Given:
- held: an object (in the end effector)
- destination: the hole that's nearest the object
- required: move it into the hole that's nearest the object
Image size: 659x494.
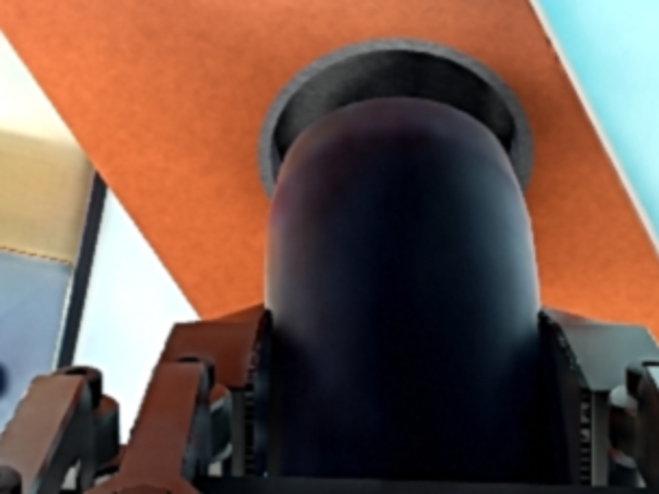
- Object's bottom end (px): (395, 180)
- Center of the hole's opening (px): (394, 158)
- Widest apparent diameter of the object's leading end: 232 px
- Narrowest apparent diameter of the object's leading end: 169 px
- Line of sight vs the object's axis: 43°
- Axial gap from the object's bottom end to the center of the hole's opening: 2.6 mm
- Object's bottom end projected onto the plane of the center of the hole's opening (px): (394, 172)
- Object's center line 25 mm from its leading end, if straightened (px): (399, 271)
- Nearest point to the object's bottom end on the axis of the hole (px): (395, 167)
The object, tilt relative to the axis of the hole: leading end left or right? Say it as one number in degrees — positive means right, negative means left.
0
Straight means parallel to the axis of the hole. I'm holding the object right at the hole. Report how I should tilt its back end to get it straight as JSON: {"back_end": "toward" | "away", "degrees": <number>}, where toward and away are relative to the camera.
{"back_end": "toward", "degrees": 9}
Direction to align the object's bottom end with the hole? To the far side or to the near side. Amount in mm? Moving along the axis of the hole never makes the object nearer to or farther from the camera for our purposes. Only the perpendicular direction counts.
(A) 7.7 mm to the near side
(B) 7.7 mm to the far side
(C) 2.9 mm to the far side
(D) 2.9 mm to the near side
D
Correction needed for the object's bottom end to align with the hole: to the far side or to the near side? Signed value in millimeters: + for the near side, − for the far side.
2.9
